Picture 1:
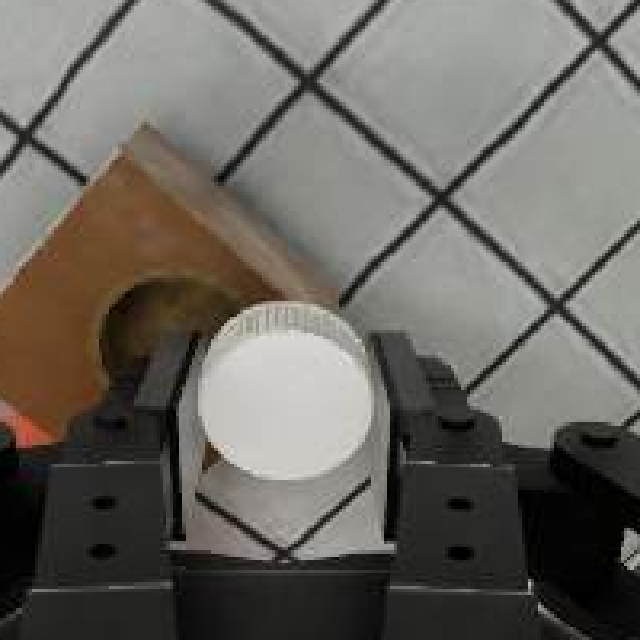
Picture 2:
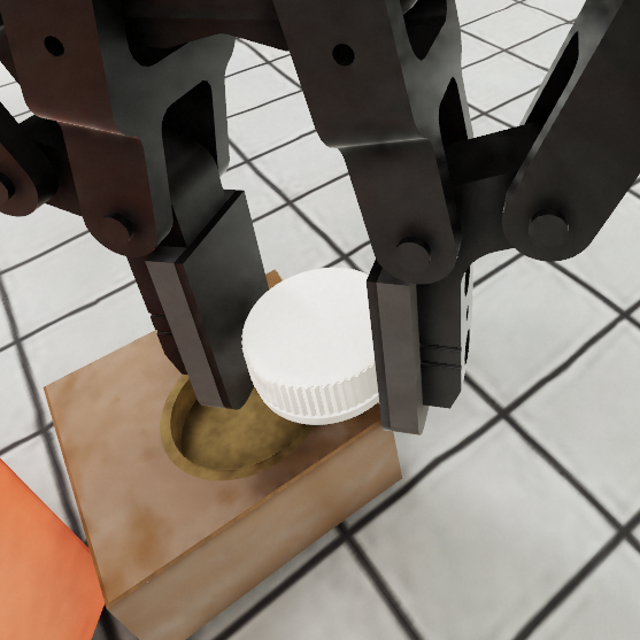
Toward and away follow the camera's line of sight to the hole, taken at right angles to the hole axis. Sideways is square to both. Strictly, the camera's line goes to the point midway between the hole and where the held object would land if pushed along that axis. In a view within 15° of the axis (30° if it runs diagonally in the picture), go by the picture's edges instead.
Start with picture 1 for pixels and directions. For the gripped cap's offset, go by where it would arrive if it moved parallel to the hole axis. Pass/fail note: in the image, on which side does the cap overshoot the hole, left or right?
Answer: Right
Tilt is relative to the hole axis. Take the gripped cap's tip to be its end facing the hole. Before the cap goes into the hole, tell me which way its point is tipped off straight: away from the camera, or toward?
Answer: Away
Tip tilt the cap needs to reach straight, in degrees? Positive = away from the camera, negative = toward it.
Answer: -2°
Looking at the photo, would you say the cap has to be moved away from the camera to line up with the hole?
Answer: Yes
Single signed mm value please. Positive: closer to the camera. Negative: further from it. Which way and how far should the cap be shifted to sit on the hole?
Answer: -5.7
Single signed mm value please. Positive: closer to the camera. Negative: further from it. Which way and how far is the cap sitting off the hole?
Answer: 5.7
